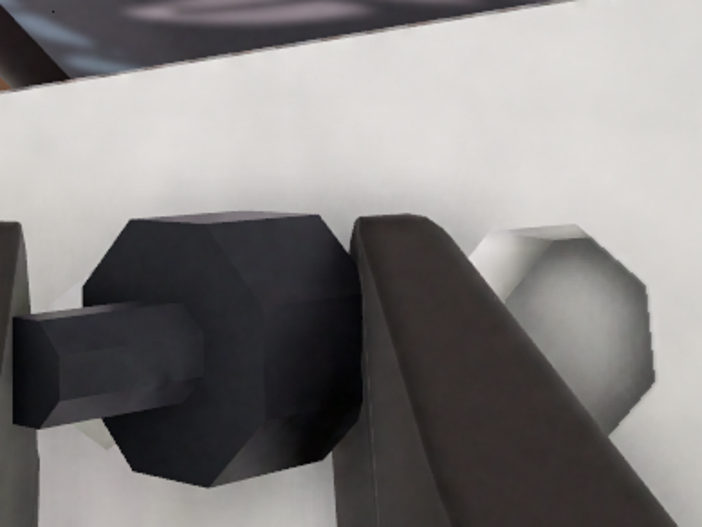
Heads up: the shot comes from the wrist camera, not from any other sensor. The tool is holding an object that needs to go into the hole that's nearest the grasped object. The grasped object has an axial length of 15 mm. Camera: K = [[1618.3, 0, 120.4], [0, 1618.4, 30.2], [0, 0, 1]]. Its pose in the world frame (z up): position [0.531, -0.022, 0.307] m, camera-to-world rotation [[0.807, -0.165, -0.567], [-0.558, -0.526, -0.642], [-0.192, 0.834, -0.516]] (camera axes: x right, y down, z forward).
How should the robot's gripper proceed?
Tilt the object's back end 6.4° toward the top of the picture and 11.0° toward the viewer, pivoting on its leading end. Shift the object 2.3 mm toward the viewer. Then push it straight in.
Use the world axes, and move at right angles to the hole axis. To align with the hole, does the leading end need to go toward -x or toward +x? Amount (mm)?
+x, 2.3 mm
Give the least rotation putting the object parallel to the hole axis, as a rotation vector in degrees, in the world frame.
[-6, 4, -10]
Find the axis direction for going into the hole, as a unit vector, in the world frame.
[0.00, -0.92, -0.39]
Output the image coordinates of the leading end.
x=298, y=329
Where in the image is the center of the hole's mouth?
x=541, y=337
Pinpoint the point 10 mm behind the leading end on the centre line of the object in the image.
x=119, y=357
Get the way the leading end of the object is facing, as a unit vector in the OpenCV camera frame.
[0.73, 0.02, 0.68]
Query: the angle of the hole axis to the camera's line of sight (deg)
21.7°
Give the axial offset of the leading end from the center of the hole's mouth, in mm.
19.9 mm
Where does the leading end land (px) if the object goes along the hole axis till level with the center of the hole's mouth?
x=496, y=333
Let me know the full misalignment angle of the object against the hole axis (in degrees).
12.7°
